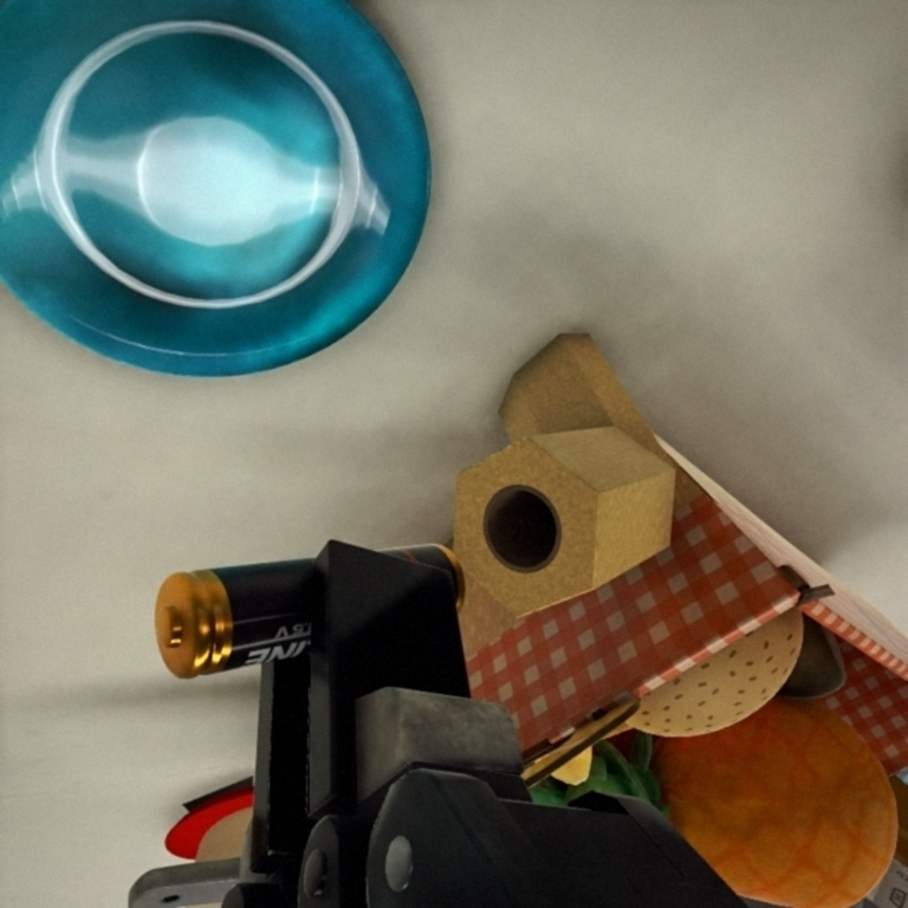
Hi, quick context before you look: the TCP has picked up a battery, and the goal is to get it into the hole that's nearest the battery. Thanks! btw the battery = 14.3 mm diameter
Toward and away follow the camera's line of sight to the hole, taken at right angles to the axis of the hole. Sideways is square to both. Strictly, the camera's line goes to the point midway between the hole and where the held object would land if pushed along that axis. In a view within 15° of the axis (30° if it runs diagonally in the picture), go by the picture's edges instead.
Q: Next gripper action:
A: Tilt the battery's tail end 8 deg down in the image and 11 deg closer to the camera, pivoting on its leading end. Move the battery 5 mm up in the image and 1 mm farther from the camera. Then guide it straight in.
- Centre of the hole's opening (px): (521, 528)
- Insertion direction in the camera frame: [0.54, -0.07, 0.84]
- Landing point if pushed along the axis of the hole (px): (534, 546)
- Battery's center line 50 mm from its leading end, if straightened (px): (214, 671)
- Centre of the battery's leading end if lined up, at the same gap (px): (425, 561)
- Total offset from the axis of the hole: 5 mm
